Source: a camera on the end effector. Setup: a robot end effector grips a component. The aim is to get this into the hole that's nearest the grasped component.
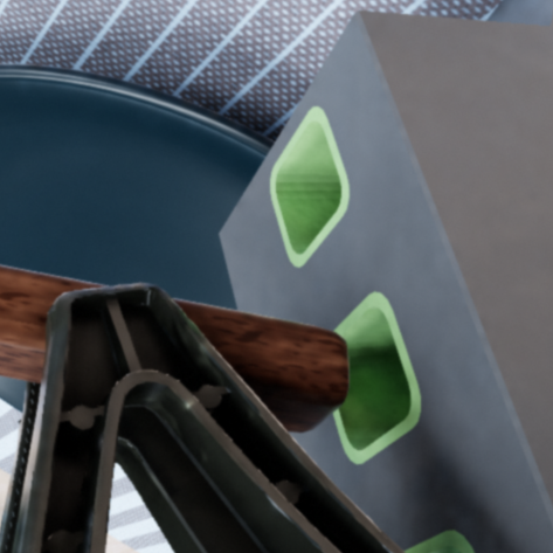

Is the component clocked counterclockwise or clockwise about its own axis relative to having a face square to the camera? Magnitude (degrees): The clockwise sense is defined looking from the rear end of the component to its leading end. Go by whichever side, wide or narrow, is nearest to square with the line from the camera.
26° counterclockwise

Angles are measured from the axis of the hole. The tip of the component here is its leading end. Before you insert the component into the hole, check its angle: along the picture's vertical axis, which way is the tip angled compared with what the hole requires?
Down

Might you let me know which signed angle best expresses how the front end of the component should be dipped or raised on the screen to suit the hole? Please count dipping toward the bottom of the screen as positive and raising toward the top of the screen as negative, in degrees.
-15°

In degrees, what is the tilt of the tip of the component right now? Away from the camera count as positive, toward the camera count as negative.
-6°

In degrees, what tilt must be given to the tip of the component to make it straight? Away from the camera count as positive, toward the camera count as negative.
+6°

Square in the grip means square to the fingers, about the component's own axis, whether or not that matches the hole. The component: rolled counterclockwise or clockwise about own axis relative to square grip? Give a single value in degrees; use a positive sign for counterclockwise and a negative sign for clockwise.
-2

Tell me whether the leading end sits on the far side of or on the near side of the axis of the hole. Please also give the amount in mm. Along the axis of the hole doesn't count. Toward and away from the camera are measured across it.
7 mm to the near side

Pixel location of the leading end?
(331,385)

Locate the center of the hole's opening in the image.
(365,379)

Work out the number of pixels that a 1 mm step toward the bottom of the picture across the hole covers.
6.9

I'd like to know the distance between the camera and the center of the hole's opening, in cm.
13.6 cm

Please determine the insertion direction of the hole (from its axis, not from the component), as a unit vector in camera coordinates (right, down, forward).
[0.92, -0.01, 0.38]

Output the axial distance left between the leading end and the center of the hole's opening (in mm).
10

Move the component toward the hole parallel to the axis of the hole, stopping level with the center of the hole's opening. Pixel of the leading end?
(390,379)
